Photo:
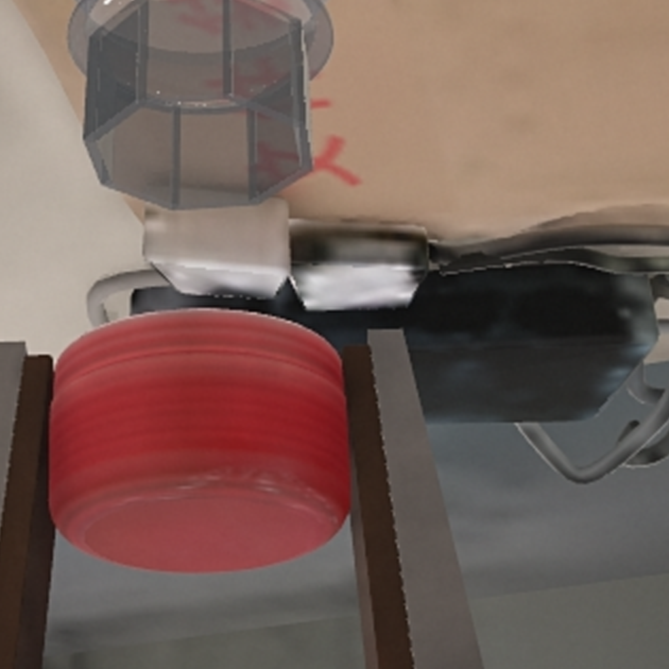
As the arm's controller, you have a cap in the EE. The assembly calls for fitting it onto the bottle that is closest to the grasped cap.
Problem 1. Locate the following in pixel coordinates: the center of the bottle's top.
[199, 154]

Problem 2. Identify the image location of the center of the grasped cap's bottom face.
[198, 369]

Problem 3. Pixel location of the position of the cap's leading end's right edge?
[341, 367]

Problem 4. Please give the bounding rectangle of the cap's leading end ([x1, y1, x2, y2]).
[55, 307, 341, 422]

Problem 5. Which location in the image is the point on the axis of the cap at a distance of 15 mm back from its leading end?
[200, 505]

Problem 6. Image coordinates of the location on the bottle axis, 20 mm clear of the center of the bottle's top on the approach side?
[199, 318]

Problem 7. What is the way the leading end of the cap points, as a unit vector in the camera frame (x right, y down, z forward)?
[-0.01, -0.79, 0.61]

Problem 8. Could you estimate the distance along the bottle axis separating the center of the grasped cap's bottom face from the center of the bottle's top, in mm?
21.2 mm

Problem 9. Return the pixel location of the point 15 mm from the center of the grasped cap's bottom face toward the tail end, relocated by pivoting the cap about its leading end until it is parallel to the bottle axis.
[197, 505]

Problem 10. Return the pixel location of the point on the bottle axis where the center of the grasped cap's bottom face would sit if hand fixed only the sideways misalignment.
[199, 329]

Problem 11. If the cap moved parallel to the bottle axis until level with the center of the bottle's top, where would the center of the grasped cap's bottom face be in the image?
[199, 199]

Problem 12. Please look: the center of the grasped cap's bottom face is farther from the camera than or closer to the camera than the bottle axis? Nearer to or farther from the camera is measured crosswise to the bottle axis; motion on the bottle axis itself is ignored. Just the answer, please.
farther
